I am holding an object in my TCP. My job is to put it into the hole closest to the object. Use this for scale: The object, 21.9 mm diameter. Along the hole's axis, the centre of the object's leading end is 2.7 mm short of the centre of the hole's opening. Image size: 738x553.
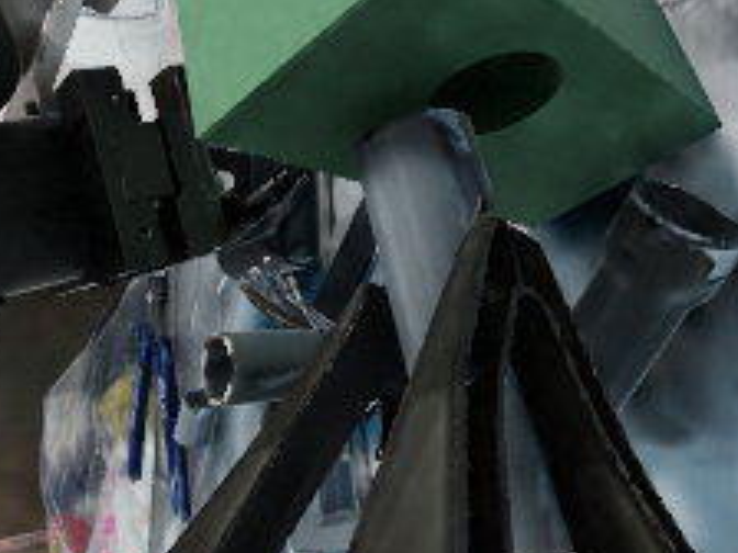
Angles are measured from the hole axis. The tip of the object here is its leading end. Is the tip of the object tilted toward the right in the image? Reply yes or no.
yes
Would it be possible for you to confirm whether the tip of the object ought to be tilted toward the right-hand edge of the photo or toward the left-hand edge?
It ought to be tilted toward the left-hand edge.
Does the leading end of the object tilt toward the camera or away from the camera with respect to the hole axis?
toward
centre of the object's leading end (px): (410, 133)
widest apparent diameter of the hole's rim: 144 px
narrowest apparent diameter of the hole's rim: 72 px
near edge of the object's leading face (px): (398, 110)
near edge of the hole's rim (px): (485, 58)
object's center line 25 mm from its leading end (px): (447, 264)
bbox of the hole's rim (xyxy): [425, 51, 562, 136]
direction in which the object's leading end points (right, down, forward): [-0.25, -0.91, 0.33]
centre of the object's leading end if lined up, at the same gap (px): (498, 109)
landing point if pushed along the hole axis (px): (407, 121)
